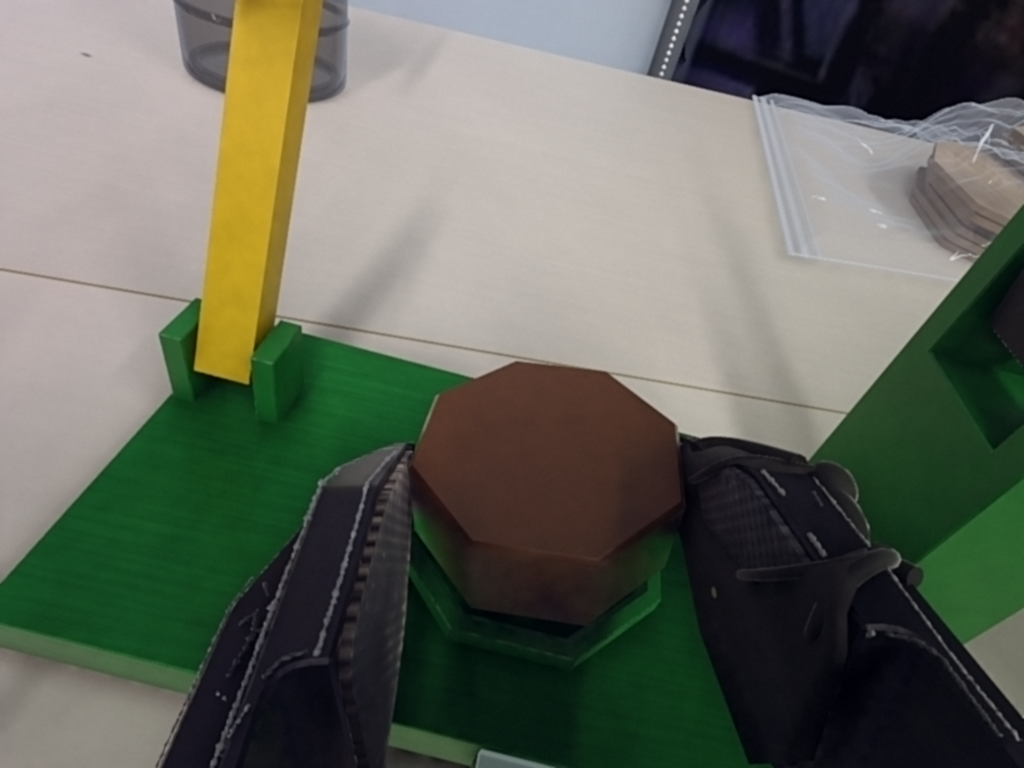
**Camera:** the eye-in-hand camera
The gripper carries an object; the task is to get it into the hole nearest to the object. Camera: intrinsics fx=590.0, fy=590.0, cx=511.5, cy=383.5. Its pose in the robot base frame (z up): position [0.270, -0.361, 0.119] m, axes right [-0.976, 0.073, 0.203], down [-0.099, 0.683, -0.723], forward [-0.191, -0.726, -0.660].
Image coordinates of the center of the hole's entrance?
(533, 517)
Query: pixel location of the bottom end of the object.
(542, 510)
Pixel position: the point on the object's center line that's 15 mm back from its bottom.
(548, 455)
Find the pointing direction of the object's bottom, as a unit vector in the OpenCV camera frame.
[-0.03, 0.77, 0.64]
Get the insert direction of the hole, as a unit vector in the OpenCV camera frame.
[-0.20, 0.72, 0.66]
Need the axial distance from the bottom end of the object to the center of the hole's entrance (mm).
10.4 mm
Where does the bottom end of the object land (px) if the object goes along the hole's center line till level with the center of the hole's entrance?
(530, 540)
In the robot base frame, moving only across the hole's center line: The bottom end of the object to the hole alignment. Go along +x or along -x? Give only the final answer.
-x
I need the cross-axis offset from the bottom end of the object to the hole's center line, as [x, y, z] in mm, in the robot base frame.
[-1.2, -5.5, 0.0]
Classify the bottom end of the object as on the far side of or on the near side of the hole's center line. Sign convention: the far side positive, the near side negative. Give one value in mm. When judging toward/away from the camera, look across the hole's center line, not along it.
-5.5
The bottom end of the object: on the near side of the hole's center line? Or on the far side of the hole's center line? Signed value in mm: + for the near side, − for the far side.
5.5
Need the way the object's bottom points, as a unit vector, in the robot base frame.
[-0.17, 0.05, -0.98]
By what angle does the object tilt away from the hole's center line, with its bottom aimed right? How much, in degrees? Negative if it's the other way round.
10
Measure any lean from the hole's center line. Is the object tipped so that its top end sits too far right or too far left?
left
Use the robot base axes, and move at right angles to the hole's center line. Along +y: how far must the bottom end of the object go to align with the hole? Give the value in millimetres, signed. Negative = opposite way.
-5.5
